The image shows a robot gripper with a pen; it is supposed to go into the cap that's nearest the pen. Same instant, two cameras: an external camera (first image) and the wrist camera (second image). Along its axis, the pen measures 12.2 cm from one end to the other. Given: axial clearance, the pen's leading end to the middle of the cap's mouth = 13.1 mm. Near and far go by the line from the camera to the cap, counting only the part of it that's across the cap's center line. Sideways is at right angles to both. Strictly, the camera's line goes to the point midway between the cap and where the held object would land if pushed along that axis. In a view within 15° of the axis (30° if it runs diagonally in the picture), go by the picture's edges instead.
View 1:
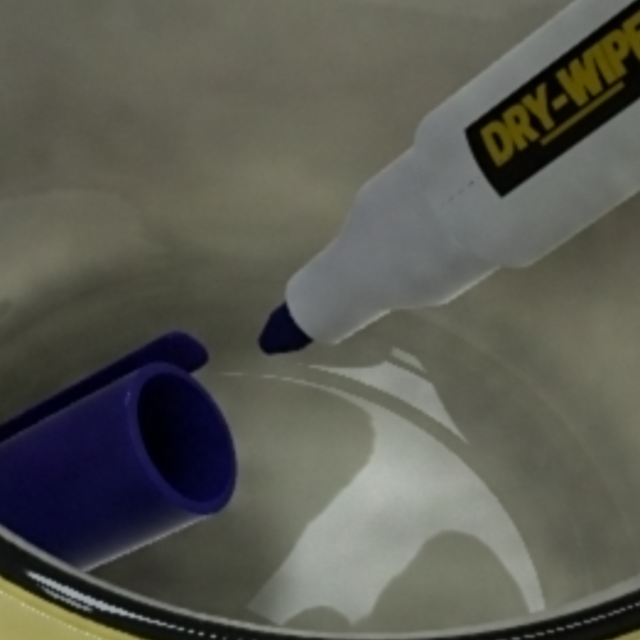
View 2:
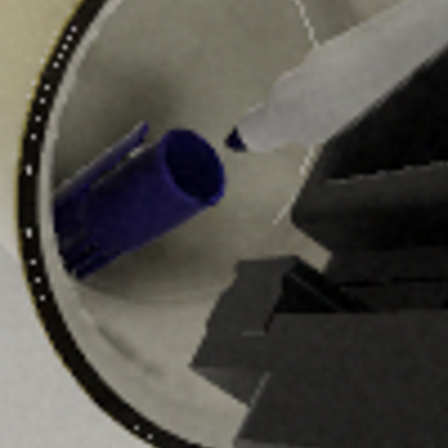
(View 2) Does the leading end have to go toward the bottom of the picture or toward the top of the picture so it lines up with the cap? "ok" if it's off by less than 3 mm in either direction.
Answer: ok
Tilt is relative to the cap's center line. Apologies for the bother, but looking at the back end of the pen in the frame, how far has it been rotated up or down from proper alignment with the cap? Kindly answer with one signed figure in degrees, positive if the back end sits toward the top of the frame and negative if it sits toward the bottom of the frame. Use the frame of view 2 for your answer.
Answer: -5°
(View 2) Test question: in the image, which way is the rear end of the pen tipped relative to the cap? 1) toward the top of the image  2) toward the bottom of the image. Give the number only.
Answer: 2
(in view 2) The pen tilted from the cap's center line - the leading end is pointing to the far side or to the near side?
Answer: far side
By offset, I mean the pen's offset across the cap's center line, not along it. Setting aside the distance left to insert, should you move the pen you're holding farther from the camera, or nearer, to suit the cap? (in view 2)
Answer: Farther
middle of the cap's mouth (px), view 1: (184, 437)
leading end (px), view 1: (263, 347)
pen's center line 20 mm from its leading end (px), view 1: (412, 238)
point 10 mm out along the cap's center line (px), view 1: (265, 397)
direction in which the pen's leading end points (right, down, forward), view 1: [-0.52, 0.37, 0.77]
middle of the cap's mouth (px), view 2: (193, 166)
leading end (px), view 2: (228, 145)
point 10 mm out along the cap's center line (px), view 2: (229, 142)
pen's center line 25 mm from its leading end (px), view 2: (323, 98)
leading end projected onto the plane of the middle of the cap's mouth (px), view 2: (180, 176)
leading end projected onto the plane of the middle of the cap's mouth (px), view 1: (157, 401)
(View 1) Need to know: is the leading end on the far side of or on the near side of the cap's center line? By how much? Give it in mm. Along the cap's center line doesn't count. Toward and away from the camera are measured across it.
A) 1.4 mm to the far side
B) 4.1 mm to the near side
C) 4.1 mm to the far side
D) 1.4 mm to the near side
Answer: D
